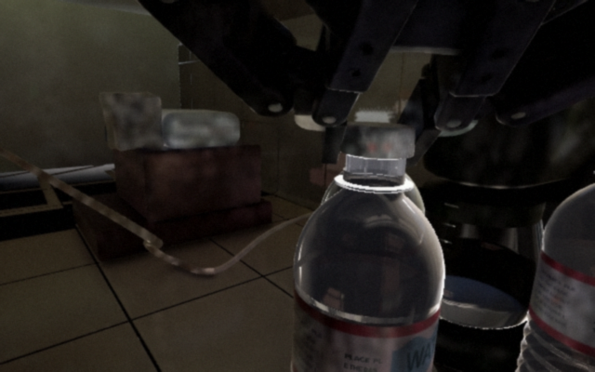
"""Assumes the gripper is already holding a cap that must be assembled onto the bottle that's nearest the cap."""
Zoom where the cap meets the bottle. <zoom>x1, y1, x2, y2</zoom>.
<zoom>320, 90, 430, 200</zoom>
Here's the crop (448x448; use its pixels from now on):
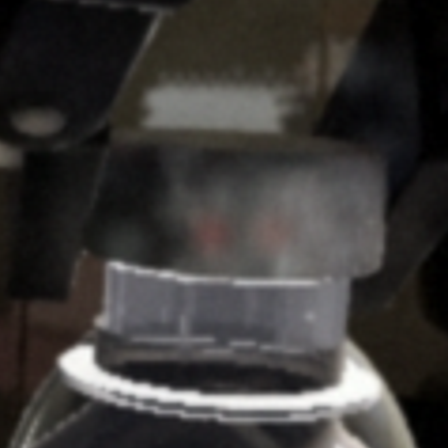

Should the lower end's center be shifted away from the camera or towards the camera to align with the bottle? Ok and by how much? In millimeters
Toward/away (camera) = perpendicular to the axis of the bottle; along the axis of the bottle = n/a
Can't tell exactly from this view: somewhere between 5.0 mm towards and 6.0 mm away. I'd look again from closer, or from another side.
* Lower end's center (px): [224, 255]
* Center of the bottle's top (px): [224, 264]
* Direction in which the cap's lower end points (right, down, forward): [-0.04, 0.97, 0.25]
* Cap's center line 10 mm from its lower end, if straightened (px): [232, 153]
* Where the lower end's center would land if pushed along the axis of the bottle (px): [223, 264]
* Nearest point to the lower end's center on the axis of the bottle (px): [225, 255]
